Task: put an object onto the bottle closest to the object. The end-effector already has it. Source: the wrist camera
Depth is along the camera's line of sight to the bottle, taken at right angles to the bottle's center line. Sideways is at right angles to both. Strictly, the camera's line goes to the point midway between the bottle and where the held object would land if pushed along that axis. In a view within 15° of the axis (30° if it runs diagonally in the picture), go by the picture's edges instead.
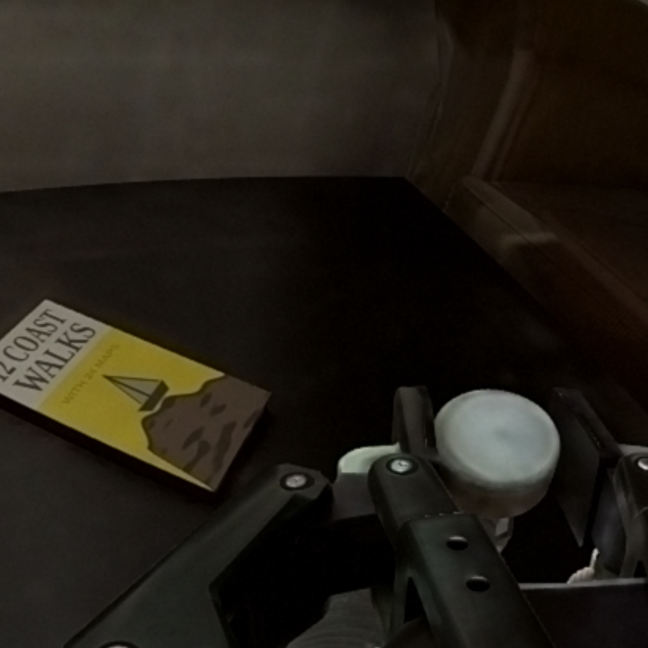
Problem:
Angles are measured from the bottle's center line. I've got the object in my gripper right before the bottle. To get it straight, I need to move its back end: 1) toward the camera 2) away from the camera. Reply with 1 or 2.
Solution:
2
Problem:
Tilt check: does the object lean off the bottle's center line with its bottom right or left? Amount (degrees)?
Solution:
right, 11 degrees
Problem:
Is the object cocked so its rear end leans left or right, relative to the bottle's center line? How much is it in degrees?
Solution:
left, 11 degrees
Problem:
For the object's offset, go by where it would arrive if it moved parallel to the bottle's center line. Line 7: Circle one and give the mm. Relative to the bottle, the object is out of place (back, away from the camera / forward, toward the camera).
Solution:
Back, away from the camera, 5 mm
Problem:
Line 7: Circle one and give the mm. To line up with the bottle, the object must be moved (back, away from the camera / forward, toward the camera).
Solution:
Forward, toward the camera, 5 mm
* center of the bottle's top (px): (470, 504)
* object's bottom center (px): (489, 466)
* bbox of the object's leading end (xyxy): [427, 419, 550, 519]
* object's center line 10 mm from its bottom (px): (495, 439)
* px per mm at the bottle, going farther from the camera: 2.9
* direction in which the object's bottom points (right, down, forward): [0.01, 0.69, 0.73]
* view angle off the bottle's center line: 46 degrees
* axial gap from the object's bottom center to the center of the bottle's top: 9 mm
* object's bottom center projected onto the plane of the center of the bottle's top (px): (475, 490)
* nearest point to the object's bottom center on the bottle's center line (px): (485, 480)
